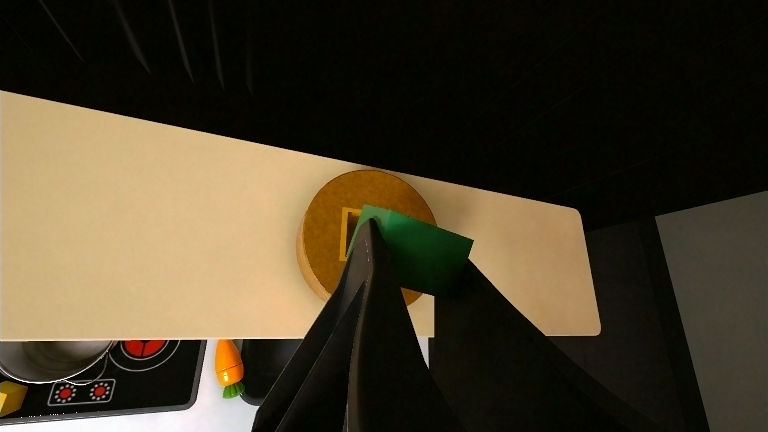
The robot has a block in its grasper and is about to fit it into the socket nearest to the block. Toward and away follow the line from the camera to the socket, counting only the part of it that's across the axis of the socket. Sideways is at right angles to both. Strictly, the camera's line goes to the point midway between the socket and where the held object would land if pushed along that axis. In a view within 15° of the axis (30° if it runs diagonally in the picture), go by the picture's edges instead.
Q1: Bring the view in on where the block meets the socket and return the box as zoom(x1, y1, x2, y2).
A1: zoom(260, 160, 440, 340)
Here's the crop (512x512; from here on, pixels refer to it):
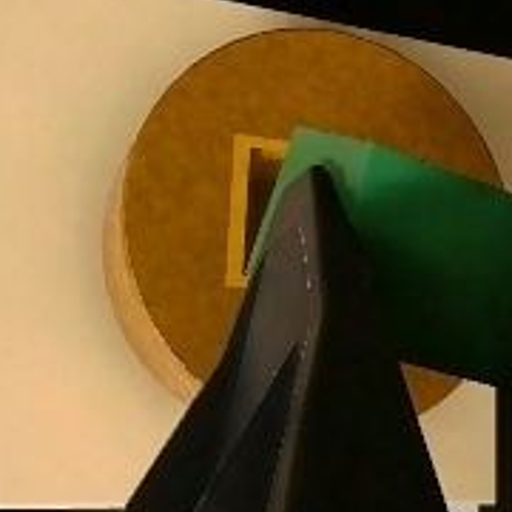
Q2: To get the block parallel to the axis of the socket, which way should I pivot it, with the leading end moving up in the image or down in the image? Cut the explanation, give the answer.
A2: down
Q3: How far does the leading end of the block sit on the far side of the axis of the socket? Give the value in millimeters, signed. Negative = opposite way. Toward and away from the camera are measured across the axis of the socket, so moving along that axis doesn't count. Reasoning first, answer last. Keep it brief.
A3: Leading end at (370, 230), socket at (335, 219)
Gap along the axis ≈ 33.7 mm
Pushed straight in, it lands at (305, 262)
Its miss has a component of 46.1 px toward the camera
Scale that way ≈ 4.35 px/mm
Offset = 46.1 / 4.35 = 10.6 mm
So: -10.6
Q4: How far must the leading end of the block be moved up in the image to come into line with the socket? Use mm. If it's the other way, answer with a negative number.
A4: 5.0
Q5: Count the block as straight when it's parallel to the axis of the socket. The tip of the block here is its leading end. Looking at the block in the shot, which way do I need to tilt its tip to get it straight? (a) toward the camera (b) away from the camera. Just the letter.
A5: a
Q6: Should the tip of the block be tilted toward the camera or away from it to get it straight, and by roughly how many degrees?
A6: Toward the camera, 13°
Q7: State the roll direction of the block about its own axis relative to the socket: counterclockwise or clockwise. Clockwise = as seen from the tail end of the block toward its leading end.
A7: clockwise
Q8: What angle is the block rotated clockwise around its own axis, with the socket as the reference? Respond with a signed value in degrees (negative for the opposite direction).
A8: 11
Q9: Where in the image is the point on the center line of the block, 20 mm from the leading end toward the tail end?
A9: (416, 253)
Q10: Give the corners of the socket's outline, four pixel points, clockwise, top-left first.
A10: (249, 146), (417, 170), (417, 290), (242, 275)
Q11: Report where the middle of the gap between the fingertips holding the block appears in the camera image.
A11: (417, 211)
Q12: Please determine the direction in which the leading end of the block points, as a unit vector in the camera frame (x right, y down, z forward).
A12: [-0.33, -0.10, 0.94]
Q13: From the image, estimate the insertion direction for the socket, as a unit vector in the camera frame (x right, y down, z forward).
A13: [-0.38, 0.27, 0.88]
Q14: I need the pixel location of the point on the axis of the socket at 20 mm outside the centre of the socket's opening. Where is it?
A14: (372, 198)
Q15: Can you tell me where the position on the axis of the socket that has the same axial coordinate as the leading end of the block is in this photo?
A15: (403, 180)
